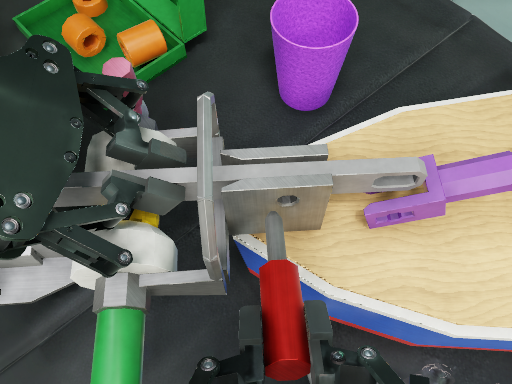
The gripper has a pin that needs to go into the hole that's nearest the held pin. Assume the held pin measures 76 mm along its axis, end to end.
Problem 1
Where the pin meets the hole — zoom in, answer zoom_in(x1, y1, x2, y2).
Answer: zoom_in(230, 170, 330, 270)
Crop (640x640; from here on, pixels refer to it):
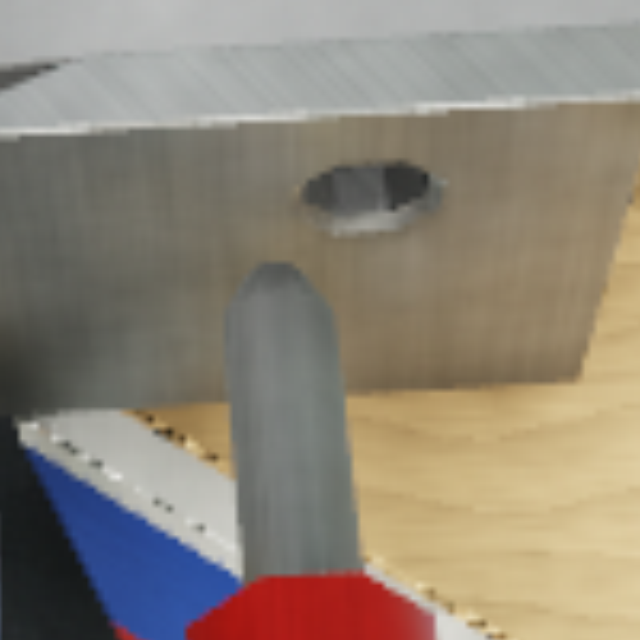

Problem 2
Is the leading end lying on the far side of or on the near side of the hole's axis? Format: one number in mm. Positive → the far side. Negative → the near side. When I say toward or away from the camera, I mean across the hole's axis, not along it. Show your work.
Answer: Leading end at [274, 279], hole at [367, 197]
Gap along the axis ≈ 4.8 mm
Pushed straight in, it lands at [269, 221]
Its miss has a component of 15.5 px to the far side
Scale that way ≈ 5.91 px/mm
Offset = 15.5 / 5.91 = 2.6 mm
Answer: 2.6

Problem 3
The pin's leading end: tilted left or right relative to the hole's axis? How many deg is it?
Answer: 1 degree left

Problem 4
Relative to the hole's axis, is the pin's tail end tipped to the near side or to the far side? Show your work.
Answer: If it were straight, the pin would be seen about 65° from end-on
It's seen about 46° from end-on
Its tail end leans 65 - 46 = 19° to the near side, so its leading end points to the far side
Answer: Near side

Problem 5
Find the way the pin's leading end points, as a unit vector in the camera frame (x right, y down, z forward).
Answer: [-0.04, -0.69, 0.73]

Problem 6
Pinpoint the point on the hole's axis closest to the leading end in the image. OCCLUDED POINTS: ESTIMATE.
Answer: [373, 256]

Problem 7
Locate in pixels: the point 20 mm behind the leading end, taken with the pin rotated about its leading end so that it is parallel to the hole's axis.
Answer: [294, 538]
